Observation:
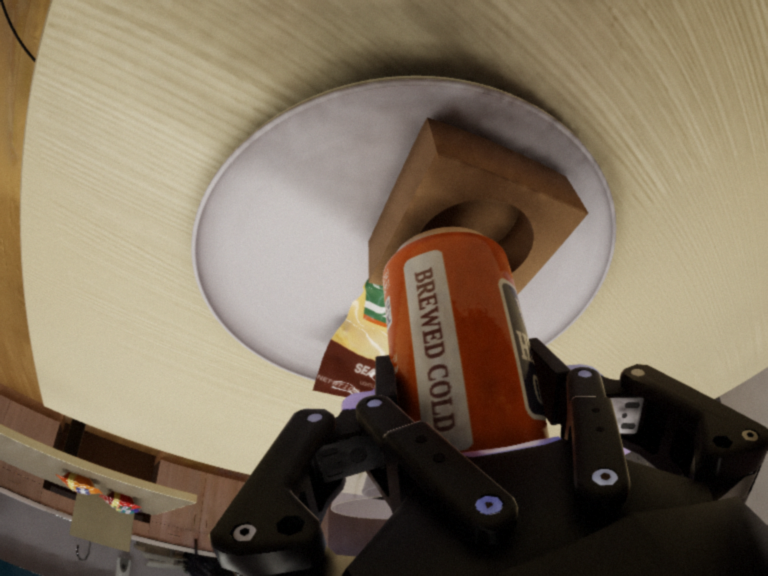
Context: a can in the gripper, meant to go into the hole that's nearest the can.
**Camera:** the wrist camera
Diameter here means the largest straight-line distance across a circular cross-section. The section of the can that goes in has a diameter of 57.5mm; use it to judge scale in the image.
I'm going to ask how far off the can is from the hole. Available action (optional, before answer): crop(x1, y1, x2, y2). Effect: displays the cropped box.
crop(250, 130, 670, 550)
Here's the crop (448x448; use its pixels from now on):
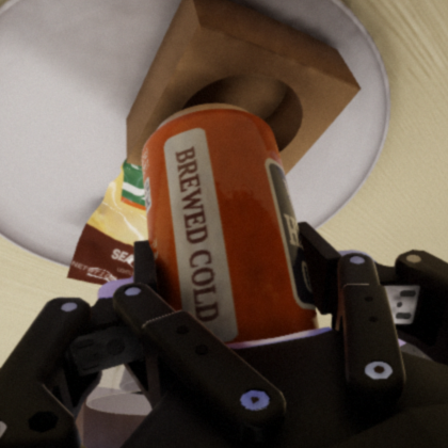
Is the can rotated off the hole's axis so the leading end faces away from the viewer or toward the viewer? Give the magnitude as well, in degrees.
10° toward
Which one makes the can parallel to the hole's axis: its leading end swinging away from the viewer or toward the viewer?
Away
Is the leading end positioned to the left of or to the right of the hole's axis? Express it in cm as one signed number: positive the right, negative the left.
-1.62
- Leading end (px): (205, 136)
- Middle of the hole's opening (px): (240, 126)
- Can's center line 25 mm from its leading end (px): (214, 186)
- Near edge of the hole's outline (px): (230, 76)
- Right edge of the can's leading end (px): (258, 124)
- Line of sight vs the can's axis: 56°
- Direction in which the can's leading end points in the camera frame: [-0.08, -0.86, 0.51]
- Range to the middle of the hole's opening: 19.3 cm
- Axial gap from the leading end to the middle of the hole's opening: 0.48 cm
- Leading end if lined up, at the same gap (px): (242, 133)
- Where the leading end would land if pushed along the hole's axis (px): (204, 128)
